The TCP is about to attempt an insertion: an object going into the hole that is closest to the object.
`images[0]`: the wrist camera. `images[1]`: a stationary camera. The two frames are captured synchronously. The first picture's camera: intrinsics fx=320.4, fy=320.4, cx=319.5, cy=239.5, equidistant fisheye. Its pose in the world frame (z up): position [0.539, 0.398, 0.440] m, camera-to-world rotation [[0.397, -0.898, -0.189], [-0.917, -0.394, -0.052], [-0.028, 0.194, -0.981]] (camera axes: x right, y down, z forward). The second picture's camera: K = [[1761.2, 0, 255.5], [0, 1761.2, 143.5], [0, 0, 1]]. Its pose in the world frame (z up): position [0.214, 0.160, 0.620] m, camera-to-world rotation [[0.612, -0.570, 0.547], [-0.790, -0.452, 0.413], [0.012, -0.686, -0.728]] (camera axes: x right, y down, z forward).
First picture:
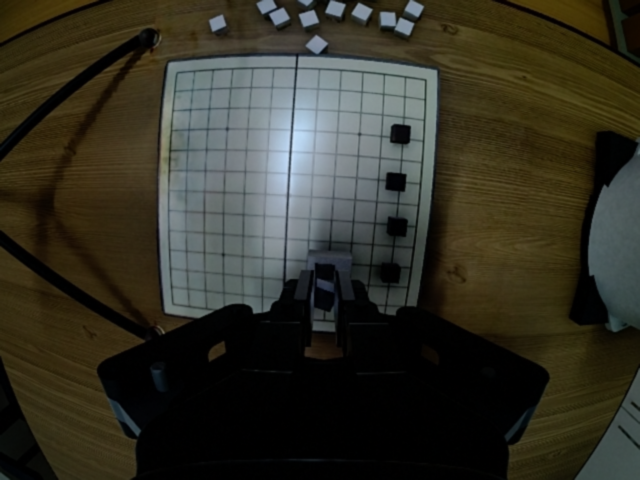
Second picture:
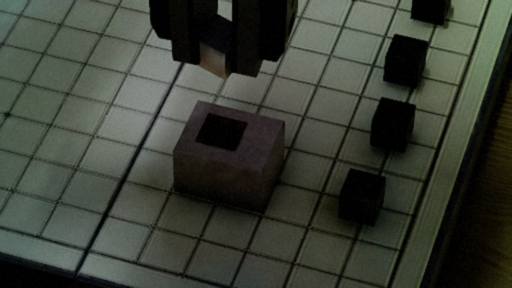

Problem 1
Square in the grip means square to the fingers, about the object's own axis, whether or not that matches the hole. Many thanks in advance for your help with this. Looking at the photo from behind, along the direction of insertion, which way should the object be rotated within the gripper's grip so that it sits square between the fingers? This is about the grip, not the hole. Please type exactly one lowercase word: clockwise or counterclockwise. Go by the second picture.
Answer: counterclockwise
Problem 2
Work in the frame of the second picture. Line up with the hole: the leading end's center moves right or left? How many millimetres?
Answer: 0.2 mm right
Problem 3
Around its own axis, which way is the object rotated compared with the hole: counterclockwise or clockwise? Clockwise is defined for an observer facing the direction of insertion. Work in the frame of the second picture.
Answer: Clockwise
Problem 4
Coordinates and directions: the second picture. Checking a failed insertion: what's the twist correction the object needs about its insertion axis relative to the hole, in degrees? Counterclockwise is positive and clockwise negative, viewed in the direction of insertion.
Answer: 16.8°
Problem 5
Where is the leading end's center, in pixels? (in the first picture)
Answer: [323, 290]
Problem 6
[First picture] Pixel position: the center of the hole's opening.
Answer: [324, 273]
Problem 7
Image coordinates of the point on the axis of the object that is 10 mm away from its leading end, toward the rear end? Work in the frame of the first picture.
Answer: [323, 299]
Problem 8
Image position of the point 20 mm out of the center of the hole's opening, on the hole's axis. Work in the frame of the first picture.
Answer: [324, 284]
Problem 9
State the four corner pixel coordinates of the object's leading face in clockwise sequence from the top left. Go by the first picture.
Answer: [317, 278], [337, 285], [329, 302], [309, 296]
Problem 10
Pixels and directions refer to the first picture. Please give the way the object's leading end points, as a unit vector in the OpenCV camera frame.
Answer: [0.01, -0.28, 0.96]
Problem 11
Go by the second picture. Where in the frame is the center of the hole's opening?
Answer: [221, 132]
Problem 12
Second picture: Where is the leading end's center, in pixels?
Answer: [220, 59]
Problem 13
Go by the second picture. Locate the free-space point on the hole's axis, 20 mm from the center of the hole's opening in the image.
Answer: [221, 82]
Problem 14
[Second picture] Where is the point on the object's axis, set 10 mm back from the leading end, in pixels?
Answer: [220, 35]
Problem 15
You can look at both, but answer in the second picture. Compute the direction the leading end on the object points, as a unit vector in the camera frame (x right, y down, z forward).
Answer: [-0.01, 0.62, 0.79]
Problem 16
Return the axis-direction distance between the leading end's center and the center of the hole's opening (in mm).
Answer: 29.1
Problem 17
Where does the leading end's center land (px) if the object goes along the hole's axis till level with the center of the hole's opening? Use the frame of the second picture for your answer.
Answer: [220, 132]
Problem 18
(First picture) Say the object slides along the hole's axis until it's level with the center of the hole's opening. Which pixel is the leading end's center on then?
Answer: [324, 273]
